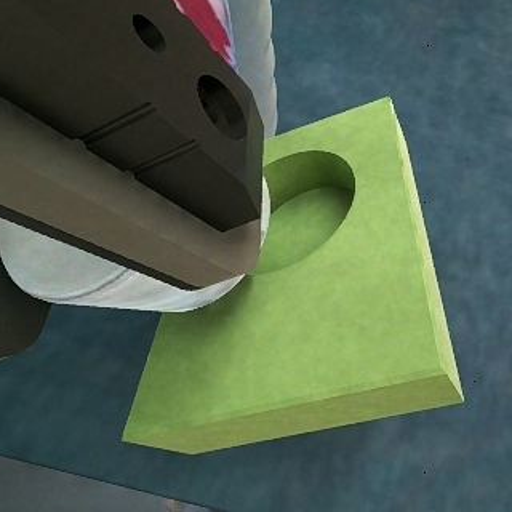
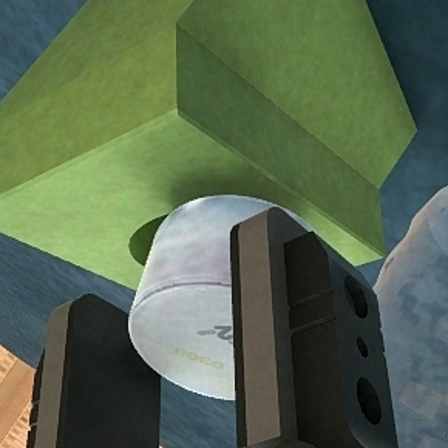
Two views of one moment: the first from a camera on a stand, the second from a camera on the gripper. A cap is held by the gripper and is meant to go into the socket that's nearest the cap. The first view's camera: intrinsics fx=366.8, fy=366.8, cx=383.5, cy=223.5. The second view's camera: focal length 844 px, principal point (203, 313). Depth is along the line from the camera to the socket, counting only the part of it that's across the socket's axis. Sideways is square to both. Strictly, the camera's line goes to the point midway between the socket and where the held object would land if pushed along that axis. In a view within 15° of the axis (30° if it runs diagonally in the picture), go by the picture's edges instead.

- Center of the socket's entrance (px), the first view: (281, 205)
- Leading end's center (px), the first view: (196, 224)
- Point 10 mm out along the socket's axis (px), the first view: (255, 173)
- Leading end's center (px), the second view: (242, 257)
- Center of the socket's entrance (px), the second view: (213, 247)
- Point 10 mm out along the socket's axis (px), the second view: (214, 292)
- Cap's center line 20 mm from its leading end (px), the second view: (222, 342)
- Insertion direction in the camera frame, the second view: [-0.02, -0.93, 0.36]
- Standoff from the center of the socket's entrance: 8.7 mm
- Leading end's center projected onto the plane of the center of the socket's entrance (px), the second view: (241, 214)
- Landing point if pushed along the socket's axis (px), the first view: (225, 249)
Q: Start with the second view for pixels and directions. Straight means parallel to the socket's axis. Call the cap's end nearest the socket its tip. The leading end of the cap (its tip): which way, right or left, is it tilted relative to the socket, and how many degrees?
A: Right, 12.0°
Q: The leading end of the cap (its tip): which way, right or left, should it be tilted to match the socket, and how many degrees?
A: Left, 12.0°
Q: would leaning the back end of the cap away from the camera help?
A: yes
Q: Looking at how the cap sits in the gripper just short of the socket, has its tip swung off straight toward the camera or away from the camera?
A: Its tip has swung 17.7° away from the camera.
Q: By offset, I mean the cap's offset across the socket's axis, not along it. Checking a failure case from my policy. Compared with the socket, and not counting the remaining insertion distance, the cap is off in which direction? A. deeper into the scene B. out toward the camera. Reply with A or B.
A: B
